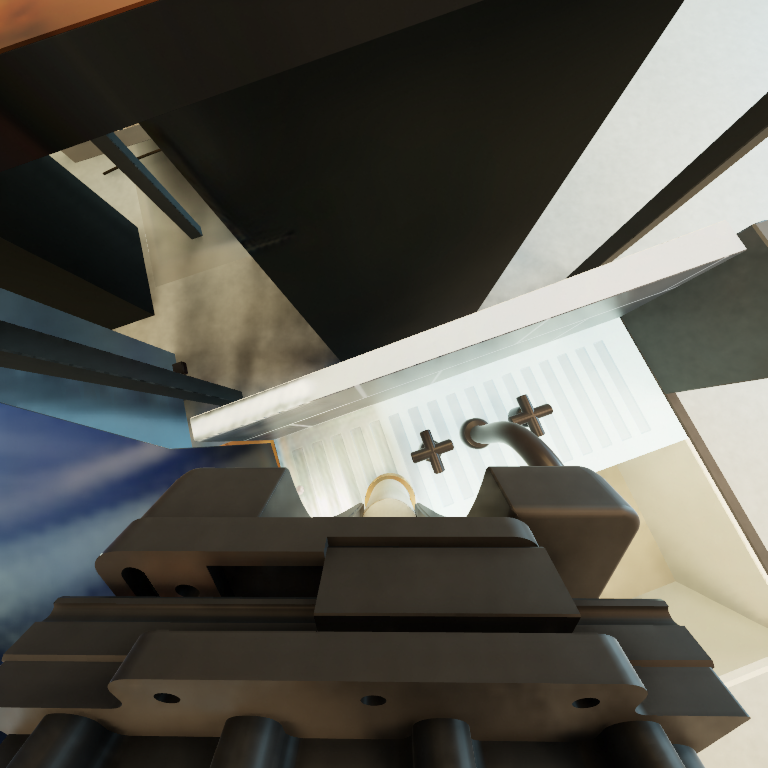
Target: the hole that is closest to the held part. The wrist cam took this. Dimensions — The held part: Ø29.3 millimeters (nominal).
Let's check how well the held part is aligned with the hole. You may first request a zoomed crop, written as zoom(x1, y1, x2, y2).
zoom(350, 440, 450, 540)
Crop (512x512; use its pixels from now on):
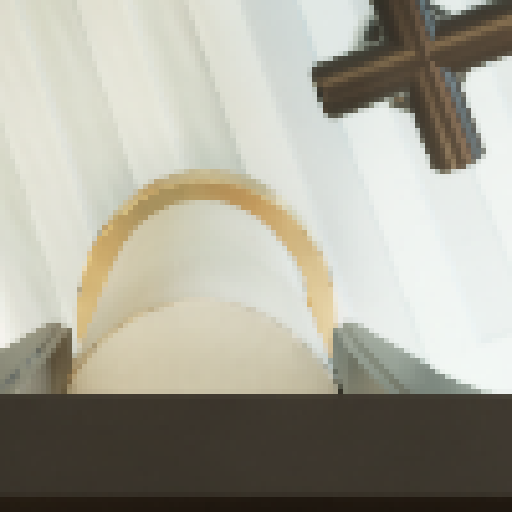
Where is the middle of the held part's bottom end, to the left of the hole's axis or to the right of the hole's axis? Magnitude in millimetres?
left, 0.4 mm
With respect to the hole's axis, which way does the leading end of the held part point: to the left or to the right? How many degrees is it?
left, 1°
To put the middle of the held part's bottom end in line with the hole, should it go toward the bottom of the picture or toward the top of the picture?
down
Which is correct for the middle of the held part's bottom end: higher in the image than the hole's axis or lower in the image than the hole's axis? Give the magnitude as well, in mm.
higher, 2.9 mm
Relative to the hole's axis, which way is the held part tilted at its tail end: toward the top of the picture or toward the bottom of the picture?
up
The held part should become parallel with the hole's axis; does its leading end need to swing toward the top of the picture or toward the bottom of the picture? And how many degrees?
up, 3°
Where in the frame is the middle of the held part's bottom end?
[202, 299]
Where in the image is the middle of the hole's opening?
[205, 317]
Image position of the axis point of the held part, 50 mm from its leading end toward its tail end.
[202, 374]
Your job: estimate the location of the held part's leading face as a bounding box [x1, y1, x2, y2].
[107, 199, 298, 403]
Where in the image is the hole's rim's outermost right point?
[311, 318]
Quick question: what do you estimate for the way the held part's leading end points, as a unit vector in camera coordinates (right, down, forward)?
[0.02, 0.24, 0.97]
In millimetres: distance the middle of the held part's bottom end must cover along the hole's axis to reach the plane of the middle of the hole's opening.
Unclear from nearly end-on: about 0 to 7 mm. A side view would help.
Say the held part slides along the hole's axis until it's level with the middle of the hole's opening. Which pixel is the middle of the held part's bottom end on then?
[203, 297]
